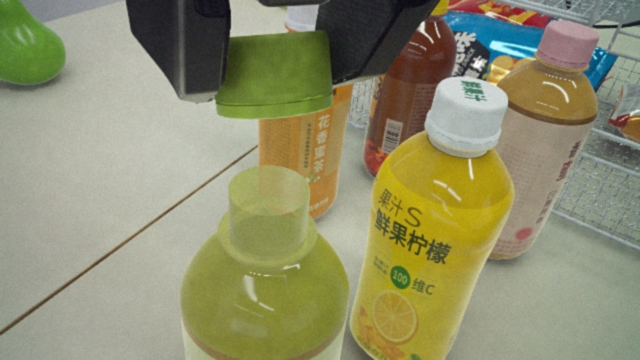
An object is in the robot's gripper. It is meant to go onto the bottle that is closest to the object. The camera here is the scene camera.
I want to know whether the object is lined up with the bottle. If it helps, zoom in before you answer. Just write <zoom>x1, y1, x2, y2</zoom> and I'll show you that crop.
<zoom>110, 0, 410, 300</zoom>
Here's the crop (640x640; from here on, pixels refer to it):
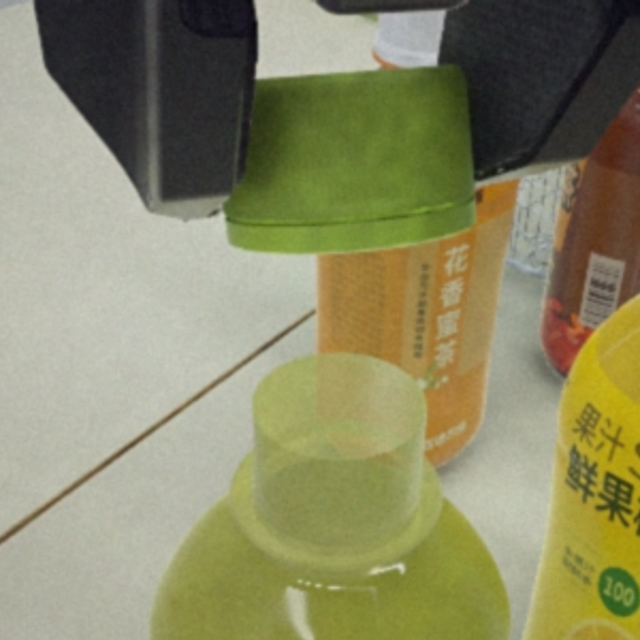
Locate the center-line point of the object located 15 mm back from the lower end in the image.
(340, 102)
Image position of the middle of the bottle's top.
(340, 402)
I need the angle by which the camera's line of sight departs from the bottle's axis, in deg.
52°
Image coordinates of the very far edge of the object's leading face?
(358, 216)
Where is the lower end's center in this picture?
(353, 232)
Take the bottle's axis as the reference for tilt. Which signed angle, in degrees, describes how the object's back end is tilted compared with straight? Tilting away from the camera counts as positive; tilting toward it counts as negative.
+20°
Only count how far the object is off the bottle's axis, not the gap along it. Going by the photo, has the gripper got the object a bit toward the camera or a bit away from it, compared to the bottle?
A bit toward the camera, 5 mm.
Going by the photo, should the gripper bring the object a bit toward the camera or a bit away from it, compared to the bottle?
A bit away from the camera, 5 mm.
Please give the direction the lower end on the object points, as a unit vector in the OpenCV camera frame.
[0.07, 0.95, 0.29]
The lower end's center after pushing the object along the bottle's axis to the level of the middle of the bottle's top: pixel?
(347, 423)
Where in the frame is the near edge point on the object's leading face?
(346, 253)
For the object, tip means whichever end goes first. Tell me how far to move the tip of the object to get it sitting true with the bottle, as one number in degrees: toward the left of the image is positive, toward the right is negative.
7°
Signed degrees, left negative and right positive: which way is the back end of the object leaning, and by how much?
-7°
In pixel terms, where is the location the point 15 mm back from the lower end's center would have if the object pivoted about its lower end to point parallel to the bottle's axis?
(357, 112)
